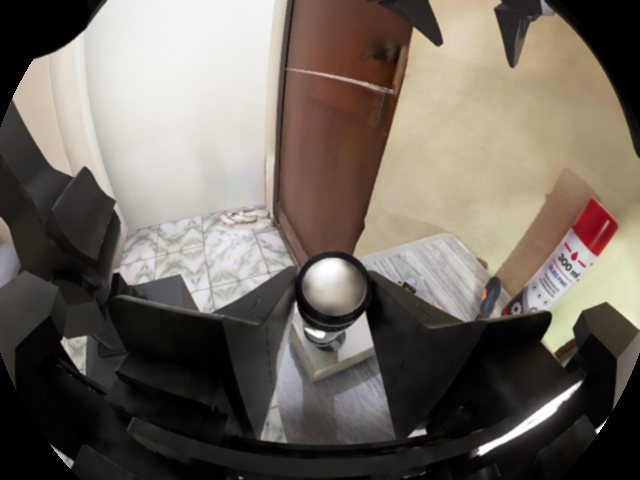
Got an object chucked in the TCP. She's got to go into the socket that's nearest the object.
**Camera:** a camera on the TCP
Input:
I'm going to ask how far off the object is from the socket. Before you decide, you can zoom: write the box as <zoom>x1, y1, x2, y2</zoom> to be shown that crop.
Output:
<zoom>240, 190, 440, 390</zoom>
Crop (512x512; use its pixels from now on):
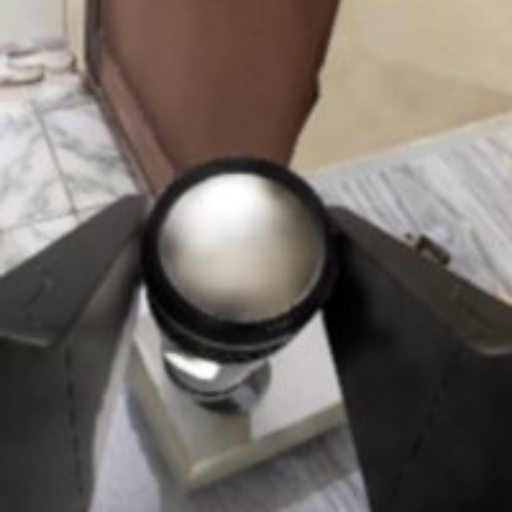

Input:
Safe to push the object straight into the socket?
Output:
Not yet. Swing the object's top 16° to the far side, pivoting on its lower end. Shift the object 0.007 m right. Then guide it straight in.

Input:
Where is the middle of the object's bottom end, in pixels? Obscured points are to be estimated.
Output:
(207, 358)

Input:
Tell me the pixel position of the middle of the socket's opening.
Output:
(225, 371)

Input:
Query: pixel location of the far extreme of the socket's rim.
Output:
(237, 333)

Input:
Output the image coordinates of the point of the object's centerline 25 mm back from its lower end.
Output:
(211, 343)

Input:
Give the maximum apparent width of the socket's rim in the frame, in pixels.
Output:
93

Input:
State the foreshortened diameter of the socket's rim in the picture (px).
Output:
82

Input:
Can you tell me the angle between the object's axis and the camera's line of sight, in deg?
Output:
10

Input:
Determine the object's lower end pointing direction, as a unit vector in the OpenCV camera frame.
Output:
[-0.05, 0.53, 0.85]

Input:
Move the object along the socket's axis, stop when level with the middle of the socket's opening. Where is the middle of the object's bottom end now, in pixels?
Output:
(205, 364)

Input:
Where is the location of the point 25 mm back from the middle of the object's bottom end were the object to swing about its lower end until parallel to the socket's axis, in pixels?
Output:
(218, 320)
